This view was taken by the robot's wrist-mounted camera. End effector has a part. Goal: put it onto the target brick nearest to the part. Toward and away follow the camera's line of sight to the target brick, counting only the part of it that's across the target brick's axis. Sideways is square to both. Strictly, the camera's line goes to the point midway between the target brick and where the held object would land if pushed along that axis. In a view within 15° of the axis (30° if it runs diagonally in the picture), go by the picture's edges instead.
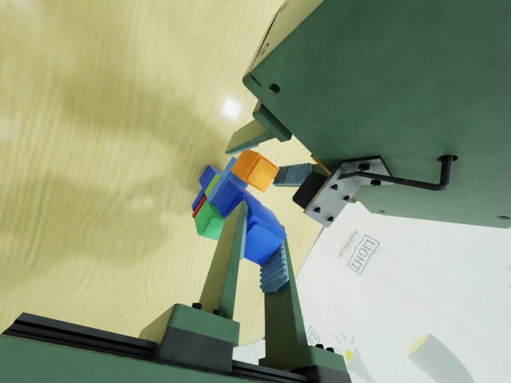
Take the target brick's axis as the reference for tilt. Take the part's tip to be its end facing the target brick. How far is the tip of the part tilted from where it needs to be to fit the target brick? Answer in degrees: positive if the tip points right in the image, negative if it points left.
+11°
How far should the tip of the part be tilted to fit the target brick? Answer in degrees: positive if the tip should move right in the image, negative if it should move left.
-11°
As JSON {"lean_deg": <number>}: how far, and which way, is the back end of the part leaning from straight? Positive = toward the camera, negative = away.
{"lean_deg": 10}
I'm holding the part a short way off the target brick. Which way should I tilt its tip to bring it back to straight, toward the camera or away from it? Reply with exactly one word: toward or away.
toward
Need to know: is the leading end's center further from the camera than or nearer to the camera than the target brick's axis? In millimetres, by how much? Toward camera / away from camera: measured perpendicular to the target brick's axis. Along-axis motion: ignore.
4.0 mm nearer
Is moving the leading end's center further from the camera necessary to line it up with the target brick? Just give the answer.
Yes
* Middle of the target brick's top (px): (244, 211)
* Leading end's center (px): (249, 216)
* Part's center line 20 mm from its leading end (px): (253, 228)
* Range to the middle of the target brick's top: 17.5 cm
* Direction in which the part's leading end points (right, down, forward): [-0.18, -0.34, 0.92]
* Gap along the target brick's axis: 17.4 mm
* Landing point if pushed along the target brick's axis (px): (243, 208)
